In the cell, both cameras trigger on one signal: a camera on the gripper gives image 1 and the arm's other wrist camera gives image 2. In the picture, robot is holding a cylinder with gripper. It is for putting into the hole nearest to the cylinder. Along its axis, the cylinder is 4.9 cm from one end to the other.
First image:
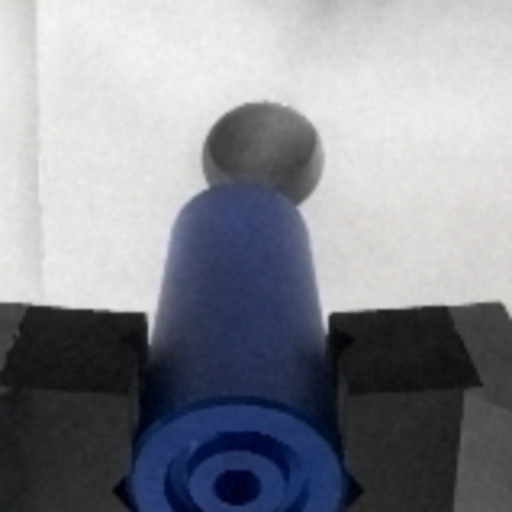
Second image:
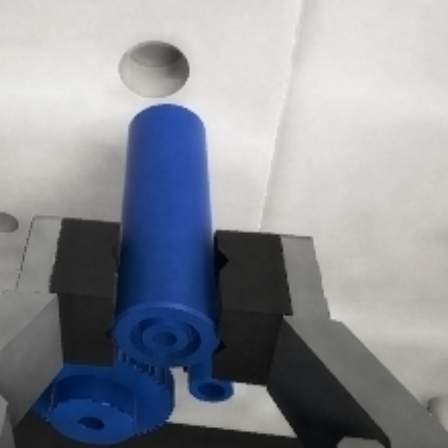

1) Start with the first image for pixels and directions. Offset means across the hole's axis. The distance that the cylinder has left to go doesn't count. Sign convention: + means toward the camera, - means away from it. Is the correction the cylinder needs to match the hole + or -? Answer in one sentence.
The correction is +.
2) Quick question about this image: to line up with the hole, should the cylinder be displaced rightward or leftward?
It should be displaced rightward.
